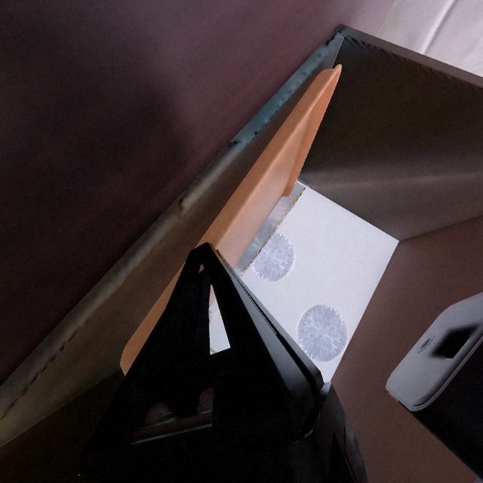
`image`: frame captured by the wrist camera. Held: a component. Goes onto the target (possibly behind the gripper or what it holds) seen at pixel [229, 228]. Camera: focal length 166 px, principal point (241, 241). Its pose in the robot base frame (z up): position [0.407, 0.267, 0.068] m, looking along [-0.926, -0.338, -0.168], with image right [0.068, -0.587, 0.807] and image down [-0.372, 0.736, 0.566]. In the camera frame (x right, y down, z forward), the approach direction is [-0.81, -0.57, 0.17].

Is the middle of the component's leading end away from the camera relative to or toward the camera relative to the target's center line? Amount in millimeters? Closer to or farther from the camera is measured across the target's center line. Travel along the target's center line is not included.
Hard to tell from this view: probably between 5.0 mm away and 24.0 mm away. A closer look or another angle would help.
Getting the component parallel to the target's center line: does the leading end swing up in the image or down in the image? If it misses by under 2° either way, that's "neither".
up
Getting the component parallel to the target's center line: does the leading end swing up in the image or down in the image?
up
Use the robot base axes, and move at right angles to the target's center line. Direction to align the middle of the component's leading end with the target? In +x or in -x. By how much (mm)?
Can't tell exactly from this view: probably between 0.0 mm and 12.0 mm +x. A closer look or another angle would help.
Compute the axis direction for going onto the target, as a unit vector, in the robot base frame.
[0.00, 0.00, -1.00]
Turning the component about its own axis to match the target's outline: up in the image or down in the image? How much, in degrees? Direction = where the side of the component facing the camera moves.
up, 2°
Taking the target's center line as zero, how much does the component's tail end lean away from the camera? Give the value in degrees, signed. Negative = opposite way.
-1
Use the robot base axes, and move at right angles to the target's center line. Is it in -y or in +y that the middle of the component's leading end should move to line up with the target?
+y
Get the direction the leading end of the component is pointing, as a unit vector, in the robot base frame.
[-0.05, 0.06, -1.00]
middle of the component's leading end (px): (245, 228)
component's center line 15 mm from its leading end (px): (256, 234)
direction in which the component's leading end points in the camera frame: [-0.84, -0.50, 0.19]
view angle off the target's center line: 74°
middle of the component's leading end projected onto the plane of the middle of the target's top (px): (236, 222)
